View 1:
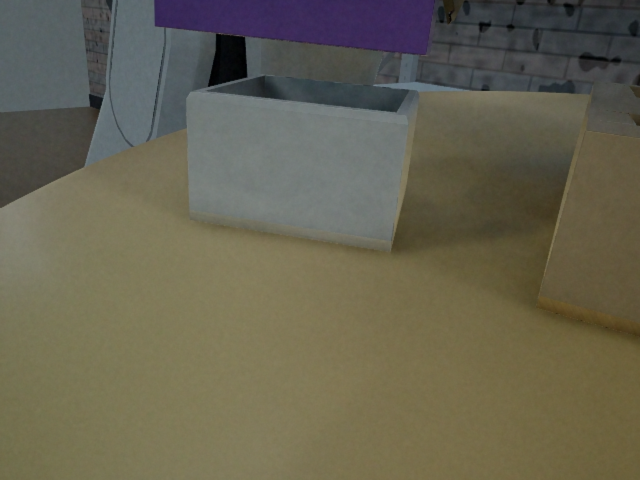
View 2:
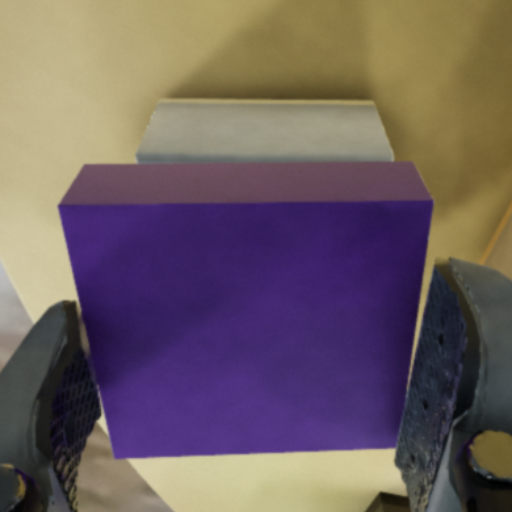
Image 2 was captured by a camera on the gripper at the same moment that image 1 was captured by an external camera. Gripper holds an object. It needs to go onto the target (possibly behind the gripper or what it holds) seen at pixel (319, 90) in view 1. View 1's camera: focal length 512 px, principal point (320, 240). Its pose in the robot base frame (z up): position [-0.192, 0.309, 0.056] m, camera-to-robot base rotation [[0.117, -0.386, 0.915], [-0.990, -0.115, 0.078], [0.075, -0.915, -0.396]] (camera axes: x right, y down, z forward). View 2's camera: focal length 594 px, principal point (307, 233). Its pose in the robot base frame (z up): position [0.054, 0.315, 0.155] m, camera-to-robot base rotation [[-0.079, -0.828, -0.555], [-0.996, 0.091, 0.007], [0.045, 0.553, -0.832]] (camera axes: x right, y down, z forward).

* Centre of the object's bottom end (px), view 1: (314, 44)
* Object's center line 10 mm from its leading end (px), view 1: (318, 6)
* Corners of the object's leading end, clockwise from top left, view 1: (153, 26), (426, 55), (429, 56), (246, 36)
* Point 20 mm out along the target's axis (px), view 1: (324, 18)
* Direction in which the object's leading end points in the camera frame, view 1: [-0.10, 0.93, 0.35]
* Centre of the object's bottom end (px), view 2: (255, 294)
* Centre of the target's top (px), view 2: (267, 264)
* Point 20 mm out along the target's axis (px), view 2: (266, 318)
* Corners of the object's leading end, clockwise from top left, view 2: (83, 163), (413, 160), (386, 394), (128, 402)
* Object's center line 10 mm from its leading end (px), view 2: (255, 322)
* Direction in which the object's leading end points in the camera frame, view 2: [-0.06, -0.51, 0.86]
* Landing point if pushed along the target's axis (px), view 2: (257, 261)
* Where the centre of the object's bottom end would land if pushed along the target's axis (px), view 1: (311, 89)

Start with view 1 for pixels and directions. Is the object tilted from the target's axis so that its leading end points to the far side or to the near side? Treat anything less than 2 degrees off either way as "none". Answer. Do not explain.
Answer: Near side

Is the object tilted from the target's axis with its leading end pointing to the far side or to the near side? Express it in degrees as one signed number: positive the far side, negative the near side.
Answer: -3

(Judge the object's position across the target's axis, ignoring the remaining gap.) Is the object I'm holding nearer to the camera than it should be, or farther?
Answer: It's farther than it should be.

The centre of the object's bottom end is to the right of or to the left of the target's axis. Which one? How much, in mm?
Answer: Left, 2.2 mm

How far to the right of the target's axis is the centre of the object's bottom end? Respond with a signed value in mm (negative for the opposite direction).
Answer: -2.2

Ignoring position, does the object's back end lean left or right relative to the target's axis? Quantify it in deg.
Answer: Right, 1 degree

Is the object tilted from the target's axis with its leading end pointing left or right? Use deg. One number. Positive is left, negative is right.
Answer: 1

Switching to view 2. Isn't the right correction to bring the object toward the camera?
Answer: No

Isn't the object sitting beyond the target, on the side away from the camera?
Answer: No
